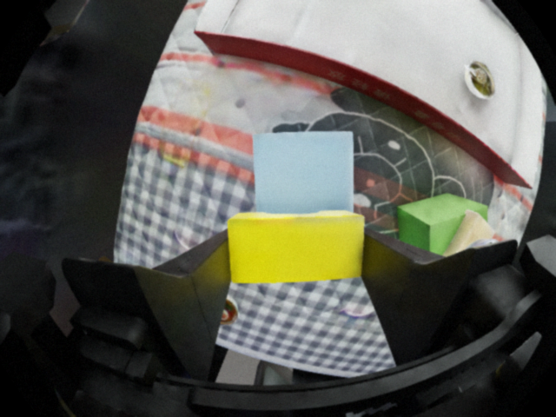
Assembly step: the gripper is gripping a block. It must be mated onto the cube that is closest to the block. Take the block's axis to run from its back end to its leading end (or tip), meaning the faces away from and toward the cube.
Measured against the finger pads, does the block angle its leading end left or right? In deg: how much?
Left, 0.1°
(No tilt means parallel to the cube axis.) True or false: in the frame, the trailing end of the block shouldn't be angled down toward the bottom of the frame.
False
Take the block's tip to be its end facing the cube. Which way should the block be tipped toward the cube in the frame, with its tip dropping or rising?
rising
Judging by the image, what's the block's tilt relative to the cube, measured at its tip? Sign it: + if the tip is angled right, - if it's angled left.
-7.5°
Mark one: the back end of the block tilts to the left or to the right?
right
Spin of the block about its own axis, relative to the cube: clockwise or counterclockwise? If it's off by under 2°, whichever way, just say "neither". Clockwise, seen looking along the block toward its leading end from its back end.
neither
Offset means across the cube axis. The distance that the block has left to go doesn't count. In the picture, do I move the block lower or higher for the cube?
Move it higher in the picture.
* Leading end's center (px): [292, 238]
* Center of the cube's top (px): [304, 183]
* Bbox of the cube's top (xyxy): [251, 131, 353, 233]
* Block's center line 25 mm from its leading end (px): [298, 250]
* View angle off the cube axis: 6.1°
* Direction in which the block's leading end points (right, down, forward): [-0.02, -0.08, 1.00]
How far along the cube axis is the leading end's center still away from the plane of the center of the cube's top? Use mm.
Unclear when looking along the axis: roughly 8 to 22 mm. A look from the side would help.
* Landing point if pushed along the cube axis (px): [294, 229]
